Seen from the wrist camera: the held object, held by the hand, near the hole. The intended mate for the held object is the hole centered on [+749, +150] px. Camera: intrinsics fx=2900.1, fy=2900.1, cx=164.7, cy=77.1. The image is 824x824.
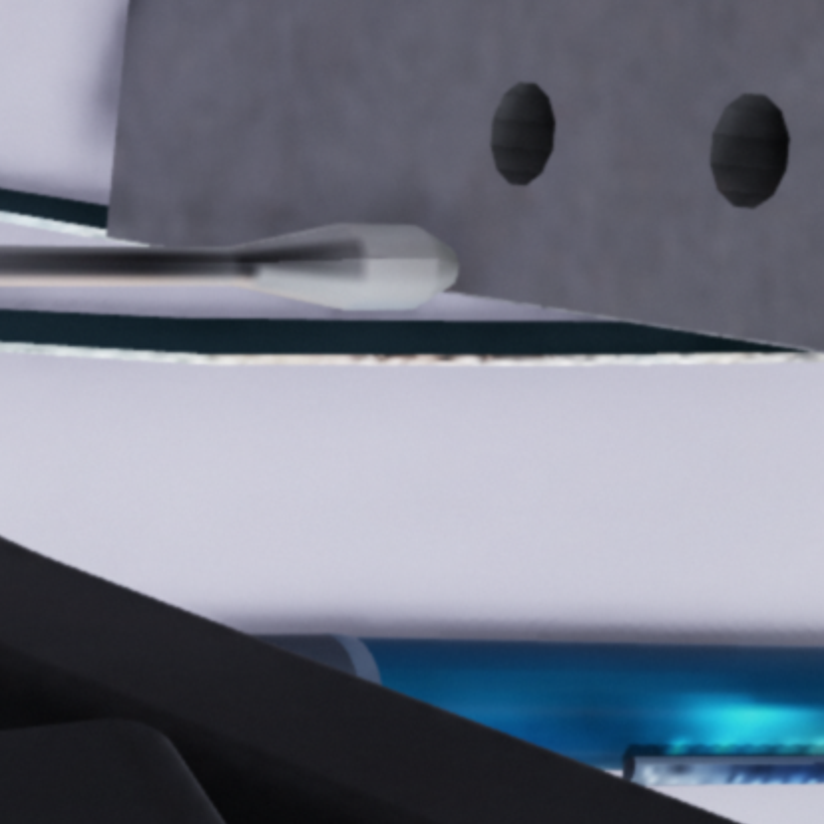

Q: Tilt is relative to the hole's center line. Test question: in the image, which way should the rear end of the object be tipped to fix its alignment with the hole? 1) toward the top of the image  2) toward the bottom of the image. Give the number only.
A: 1
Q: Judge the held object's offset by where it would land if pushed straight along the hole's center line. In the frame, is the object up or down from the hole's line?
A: It's down from the line in the frame.
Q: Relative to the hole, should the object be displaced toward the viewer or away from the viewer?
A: Toward the viewer
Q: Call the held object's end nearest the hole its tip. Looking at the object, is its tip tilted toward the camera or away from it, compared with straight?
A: away
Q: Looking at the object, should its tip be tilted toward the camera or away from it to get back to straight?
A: toward
